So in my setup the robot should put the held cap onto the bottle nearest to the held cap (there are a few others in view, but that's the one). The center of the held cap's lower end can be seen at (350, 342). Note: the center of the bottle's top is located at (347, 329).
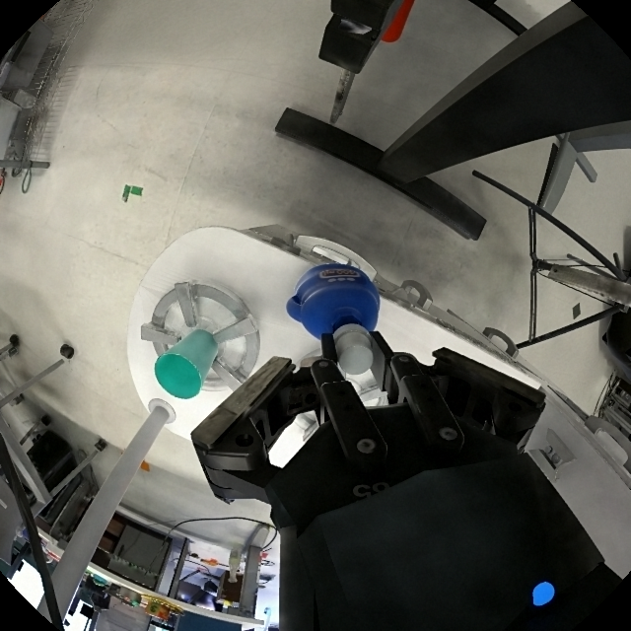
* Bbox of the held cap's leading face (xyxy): [330, 323, 370, 360]
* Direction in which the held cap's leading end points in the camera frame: [-0.01, -0.34, 0.94]
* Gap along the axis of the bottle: 6.4 mm
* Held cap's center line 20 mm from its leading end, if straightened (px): (355, 357)
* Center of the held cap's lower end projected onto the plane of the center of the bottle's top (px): (349, 338)
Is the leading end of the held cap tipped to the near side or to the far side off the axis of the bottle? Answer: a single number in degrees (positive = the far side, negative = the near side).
0
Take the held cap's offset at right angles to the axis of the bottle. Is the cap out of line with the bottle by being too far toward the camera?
No
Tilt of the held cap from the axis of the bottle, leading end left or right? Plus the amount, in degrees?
0°
